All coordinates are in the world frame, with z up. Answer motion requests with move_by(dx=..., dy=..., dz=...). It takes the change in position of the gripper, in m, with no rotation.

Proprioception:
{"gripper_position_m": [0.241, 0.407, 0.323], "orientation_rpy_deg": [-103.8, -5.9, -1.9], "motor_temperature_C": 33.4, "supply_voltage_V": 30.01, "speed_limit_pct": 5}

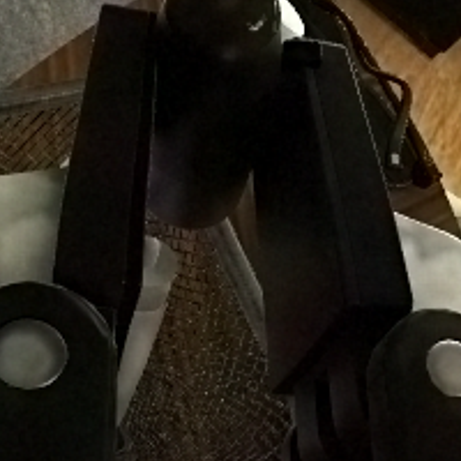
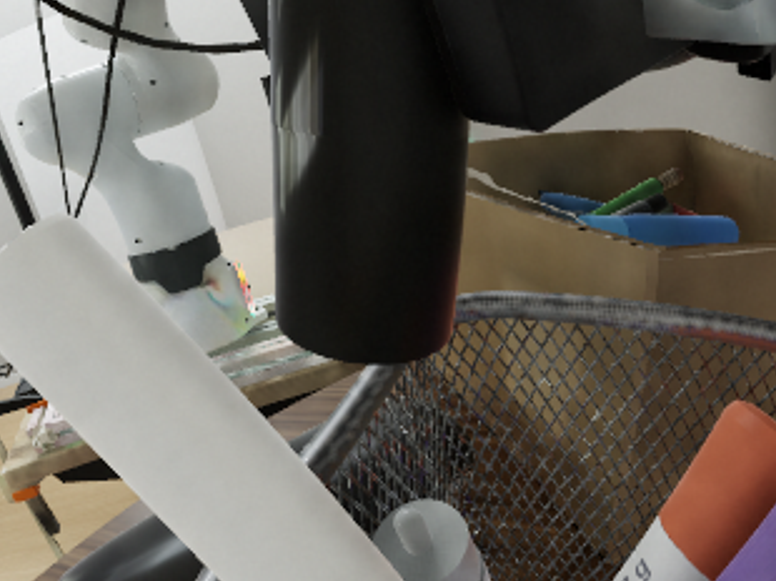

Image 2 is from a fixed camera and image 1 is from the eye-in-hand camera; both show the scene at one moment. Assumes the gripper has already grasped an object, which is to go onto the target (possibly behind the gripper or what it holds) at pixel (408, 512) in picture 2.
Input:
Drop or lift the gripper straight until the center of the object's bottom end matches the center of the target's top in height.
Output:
move_by(dx=0.000, dy=0.000, dz=-0.028)

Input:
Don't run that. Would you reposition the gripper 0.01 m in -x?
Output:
move_by(dx=-0.010, dy=0.000, dz=0.000)
